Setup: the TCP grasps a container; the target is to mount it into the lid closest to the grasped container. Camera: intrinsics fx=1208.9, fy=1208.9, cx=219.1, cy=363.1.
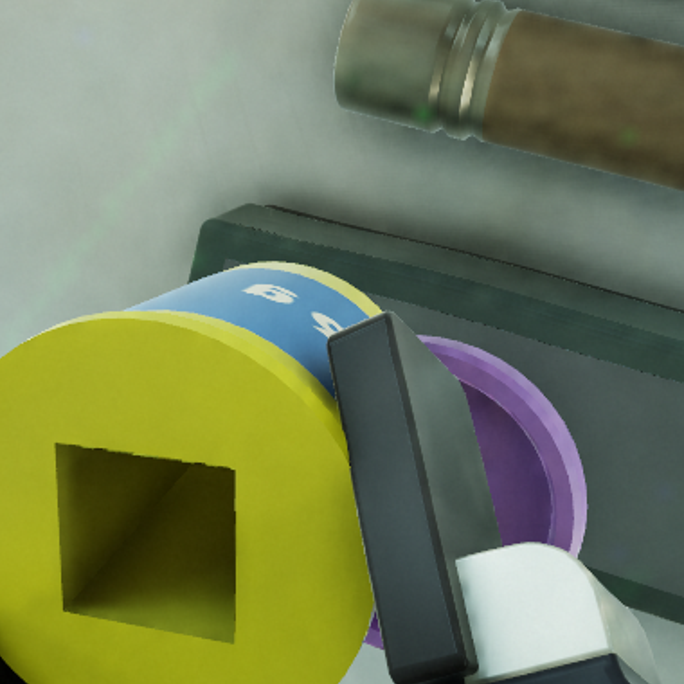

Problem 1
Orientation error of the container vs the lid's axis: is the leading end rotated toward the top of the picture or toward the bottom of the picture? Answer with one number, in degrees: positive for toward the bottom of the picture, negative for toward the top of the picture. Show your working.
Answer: Leading end at [283, 396]
30 mm back along its center line: [210, 488]
If it were straight, that would be at [189, 466]
The difference has a component of 19.9 px toward the bottom of the picture
At about 8.34 px/mm, that's 19.9 / 8.34 = 2.4 mm
Its rear end leans asin(2.4 / 30) = 5° that way, so its leading end points toward the top of the picture
Final answer: -5
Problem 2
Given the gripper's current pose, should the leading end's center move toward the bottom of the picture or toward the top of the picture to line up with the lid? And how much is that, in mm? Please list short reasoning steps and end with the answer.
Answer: Leading end at [283, 396], lid at [410, 507]
Gap along the axis ≈ 23.2 mm
Pushed straight in, it lands at [336, 355]
Its miss has a component of 141.1 px toward the top of the picture
Scale that way ≈ 6.24 px/mm
Offset = 141.1 / 6.24 = 22.6 mm
Final answer: down, 22.6 mm
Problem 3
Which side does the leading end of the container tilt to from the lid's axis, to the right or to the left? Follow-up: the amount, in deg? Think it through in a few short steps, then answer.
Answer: Leading end at [283, 396]
30 mm back along its center line: [210, 488]
If it were straight, that would be at [189, 466]
The difference has a component of 20.2 px to the right
At about 8.17 px/mm, that's 20.2 / 8.17 = 2.5 mm
Its rear end leans asin(2.5 / 30) = 5° that way, so its leading end points to the left
Final answer: left, 5°
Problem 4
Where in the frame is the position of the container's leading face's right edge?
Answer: [425, 409]
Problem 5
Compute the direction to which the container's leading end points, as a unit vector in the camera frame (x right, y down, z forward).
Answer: [0.32, -0.32, 0.89]
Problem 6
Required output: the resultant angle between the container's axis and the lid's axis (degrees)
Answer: 7°
